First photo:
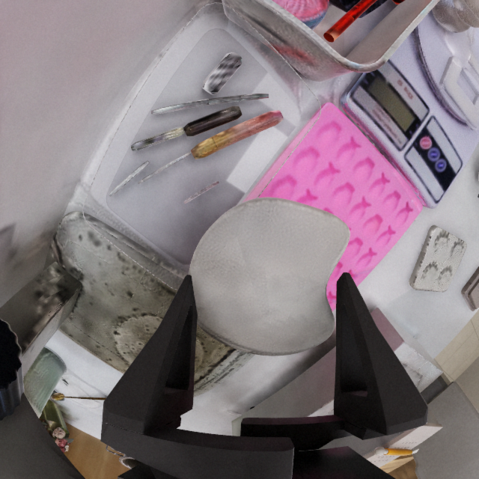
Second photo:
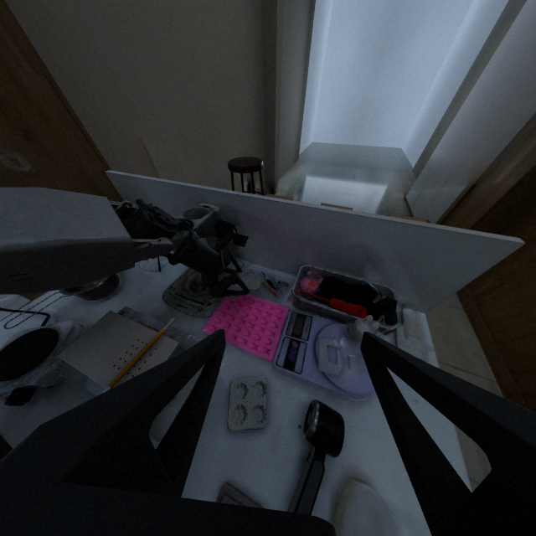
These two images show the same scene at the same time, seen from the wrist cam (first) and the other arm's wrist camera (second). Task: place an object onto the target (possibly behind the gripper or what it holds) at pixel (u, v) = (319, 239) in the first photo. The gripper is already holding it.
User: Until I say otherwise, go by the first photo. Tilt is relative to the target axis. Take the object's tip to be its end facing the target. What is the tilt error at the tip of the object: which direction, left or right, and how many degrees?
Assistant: Right, 9°
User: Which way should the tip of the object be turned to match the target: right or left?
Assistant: Left
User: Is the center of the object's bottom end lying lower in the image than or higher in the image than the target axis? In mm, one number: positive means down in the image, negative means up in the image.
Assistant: -6.6
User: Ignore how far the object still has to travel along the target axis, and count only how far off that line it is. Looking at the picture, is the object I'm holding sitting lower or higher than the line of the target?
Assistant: higher
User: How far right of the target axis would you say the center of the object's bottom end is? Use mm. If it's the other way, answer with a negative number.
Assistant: -55.2
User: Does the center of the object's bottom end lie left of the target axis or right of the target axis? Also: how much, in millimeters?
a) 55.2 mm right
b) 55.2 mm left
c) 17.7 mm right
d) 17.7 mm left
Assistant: b
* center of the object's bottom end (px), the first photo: (272, 285)
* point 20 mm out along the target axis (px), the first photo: (327, 249)
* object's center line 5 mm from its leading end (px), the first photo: (272, 290)
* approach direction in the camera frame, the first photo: [-0.05, -0.37, 0.93]
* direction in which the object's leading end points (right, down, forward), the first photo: [0.10, -0.39, 0.92]
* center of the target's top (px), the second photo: (247, 318)
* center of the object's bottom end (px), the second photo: (242, 284)
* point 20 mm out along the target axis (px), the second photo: (246, 315)
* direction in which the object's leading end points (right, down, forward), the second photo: [0.07, 0.77, 0.63]
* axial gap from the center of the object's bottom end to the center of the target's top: 79.3 mm
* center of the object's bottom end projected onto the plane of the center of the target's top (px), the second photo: (245, 301)
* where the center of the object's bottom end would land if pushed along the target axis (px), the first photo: (256, 233)
